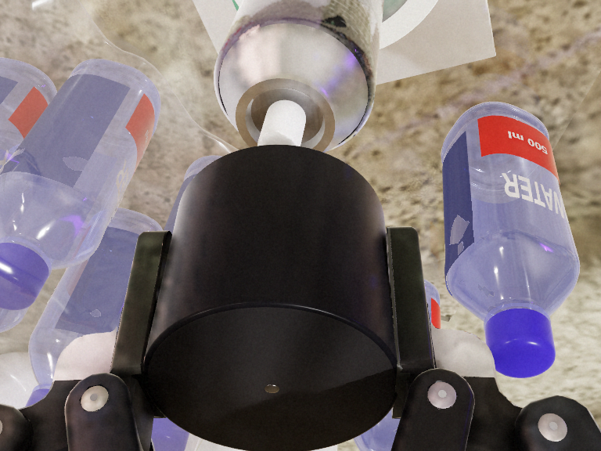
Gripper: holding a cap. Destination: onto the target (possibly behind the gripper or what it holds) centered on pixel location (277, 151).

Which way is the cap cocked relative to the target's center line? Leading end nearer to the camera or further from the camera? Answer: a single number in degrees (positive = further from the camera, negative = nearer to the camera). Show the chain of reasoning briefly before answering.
If it were straight, the cap would be seen about 44° from end-on
It's seen about 43° from end-on
Its back end leans 44 - 43 = 1° nearer to the camera, so its leading end points further from the camera
Answer: +1
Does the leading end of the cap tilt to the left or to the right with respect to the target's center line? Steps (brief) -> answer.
Leading end at (281, 228)
30 mm back along its center line: (275, 321)
If it were straight, that would be at (260, 321)
The difference has a component of 14.1 px to the right
At about 4.61 px/mm, that's 14.1 / 4.61 = 3.1 mm
Its back end leans asin(3.1 / 30) = 6° that way, so its leading end points to the left
Answer: left
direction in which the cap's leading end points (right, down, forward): [0.02, -0.67, 0.74]
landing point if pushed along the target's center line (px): (297, 153)
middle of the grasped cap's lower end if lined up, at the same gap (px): (259, 225)
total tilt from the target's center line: 6°
